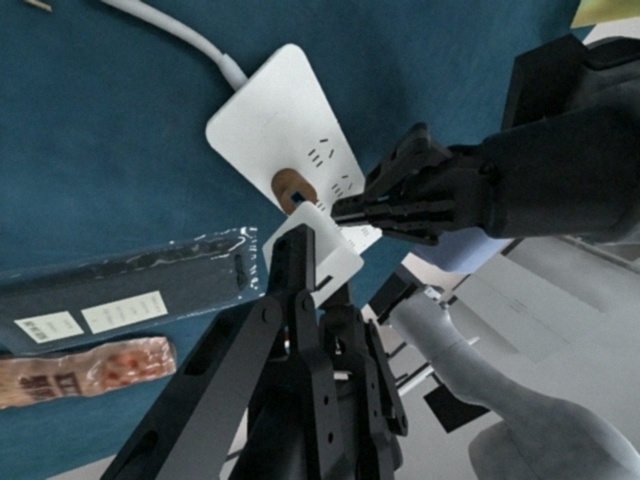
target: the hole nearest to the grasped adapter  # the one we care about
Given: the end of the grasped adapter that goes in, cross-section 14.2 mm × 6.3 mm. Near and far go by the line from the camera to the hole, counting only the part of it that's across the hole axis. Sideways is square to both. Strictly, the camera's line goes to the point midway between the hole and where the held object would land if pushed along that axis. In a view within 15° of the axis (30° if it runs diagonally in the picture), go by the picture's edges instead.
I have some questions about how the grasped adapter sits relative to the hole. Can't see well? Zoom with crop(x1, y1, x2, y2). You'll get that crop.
crop(260, 170, 360, 270)
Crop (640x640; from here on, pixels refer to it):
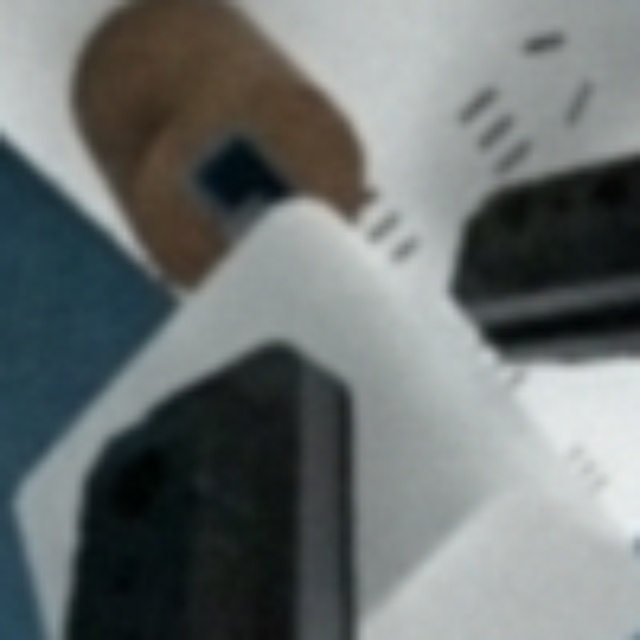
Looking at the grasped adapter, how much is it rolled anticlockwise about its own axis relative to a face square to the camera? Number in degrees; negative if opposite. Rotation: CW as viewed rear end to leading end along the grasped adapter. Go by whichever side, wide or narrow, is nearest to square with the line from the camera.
+16.1
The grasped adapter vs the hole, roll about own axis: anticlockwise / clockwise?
Anticlockwise
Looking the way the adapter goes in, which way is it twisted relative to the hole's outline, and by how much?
Counterclockwise, 8.0°
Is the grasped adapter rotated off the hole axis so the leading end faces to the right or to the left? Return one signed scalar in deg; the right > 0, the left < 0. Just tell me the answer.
+1.5
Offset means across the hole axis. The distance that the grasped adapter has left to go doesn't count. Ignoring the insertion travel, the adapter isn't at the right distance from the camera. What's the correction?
Bring it closer to the camera.
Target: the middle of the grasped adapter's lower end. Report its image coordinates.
(277, 240)
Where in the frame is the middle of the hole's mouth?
(255, 200)
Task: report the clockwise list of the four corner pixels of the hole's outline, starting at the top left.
(189, 180), (241, 133), (316, 219), (268, 262)
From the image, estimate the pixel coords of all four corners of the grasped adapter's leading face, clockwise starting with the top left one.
(254, 190), (332, 251), (298, 287), (219, 229)
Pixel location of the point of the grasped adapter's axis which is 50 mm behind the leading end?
(448, 496)
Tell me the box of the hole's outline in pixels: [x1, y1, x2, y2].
[189, 133, 316, 262]
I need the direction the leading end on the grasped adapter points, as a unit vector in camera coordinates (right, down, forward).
[-0.38, -0.60, 0.70]
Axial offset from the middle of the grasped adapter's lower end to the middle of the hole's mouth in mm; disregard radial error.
7 mm
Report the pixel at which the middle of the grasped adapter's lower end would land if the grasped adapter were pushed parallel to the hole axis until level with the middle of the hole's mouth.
(260, 217)
